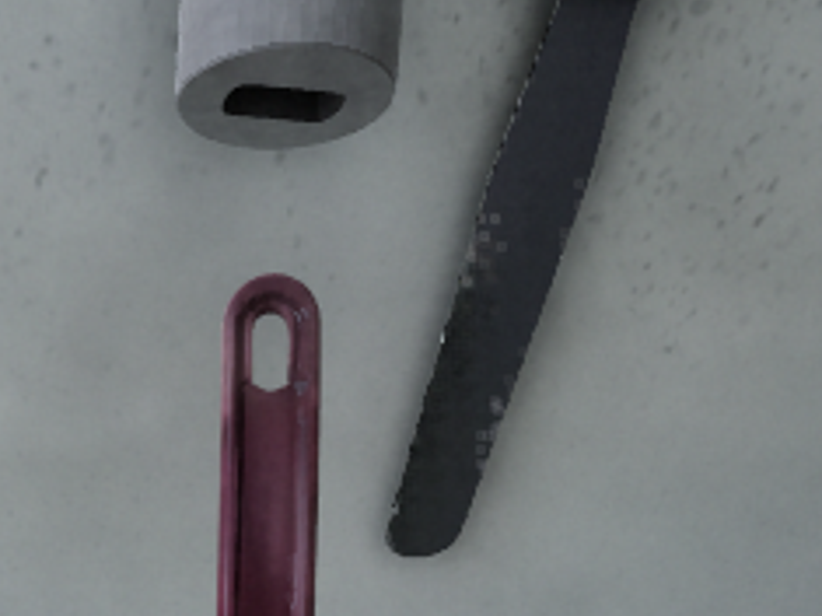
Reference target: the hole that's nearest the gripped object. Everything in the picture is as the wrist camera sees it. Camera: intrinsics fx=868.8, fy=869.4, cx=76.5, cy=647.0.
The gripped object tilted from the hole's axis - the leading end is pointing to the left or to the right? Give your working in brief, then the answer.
Leading end at (271, 279)
50 mm back along its center line: (269, 515)
If it were straight, that would be at (254, 526)
The difference has a component of 13.4 px to the right
At about 5.01 px/mm, that's 13.4 / 5.01 = 2.7 mm
Its rear end leans asin(2.7 / 50) = 3° that way, so its leading end points to the left
Final answer: Left
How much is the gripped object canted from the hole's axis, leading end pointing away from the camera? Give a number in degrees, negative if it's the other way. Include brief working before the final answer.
If it were straight, the gripped object would be seen about 75° from end-on
It's seen about 58° from end-on
Its rear end leans 75 - 58 = 17° nearer to the camera, so its leading end points further from the camera
Final answer: 17
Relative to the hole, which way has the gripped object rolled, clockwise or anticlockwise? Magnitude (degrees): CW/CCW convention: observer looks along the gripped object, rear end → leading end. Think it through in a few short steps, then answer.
Across its leading end, its midline runs from (246, 279) to (296, 278)
Matched to the hole, that would run from (247, 276) to (294, 281)
So it's rolled about 13° anticlockwise
Final answer: Anticlockwise, 13°
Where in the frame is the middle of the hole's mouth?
(282, 104)
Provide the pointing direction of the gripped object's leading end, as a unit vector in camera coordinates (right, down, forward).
[0.04, -0.99, 0.15]
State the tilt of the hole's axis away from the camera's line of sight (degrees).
66°
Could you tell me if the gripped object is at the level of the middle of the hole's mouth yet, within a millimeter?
No
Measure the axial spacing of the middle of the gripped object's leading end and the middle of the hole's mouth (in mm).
33.3 mm
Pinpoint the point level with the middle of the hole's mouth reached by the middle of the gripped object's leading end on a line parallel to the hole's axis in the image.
(283, 103)
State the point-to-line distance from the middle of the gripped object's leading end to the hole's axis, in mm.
0.1 mm
